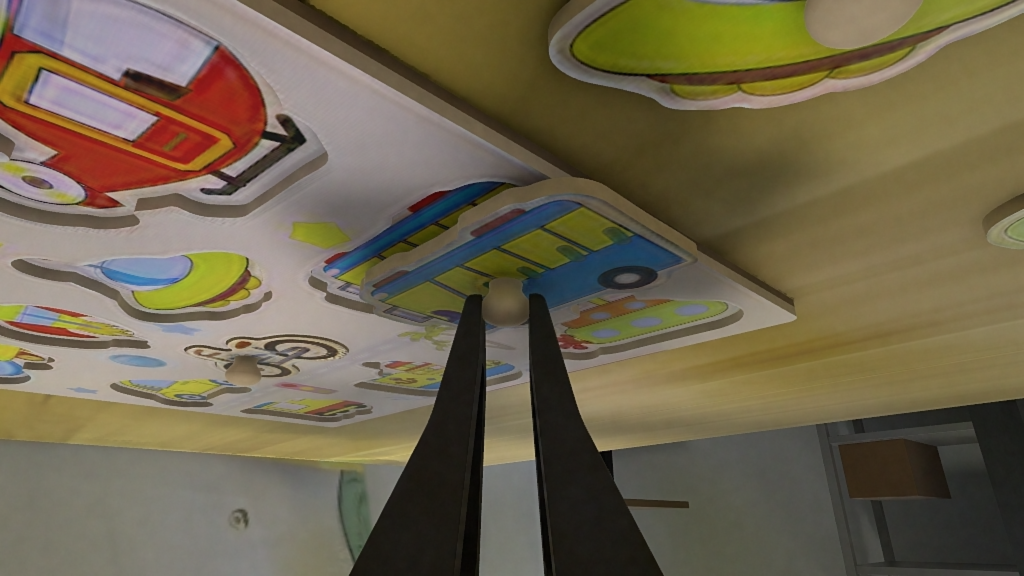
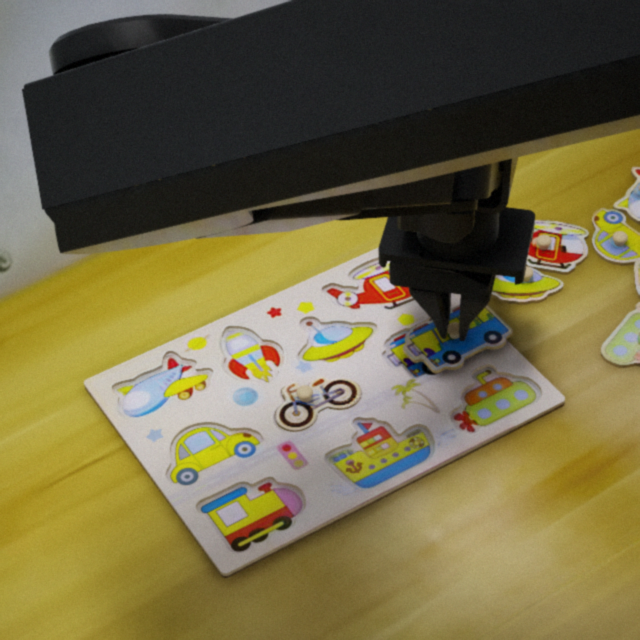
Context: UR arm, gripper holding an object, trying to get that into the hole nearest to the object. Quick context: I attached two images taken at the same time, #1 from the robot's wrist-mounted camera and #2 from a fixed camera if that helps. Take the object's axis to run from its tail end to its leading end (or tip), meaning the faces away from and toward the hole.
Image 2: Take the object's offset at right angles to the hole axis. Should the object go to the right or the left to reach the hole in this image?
The left
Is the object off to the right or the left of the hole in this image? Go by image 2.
The right
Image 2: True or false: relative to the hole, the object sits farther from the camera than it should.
True
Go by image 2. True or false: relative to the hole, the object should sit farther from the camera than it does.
False
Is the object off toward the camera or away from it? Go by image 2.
away
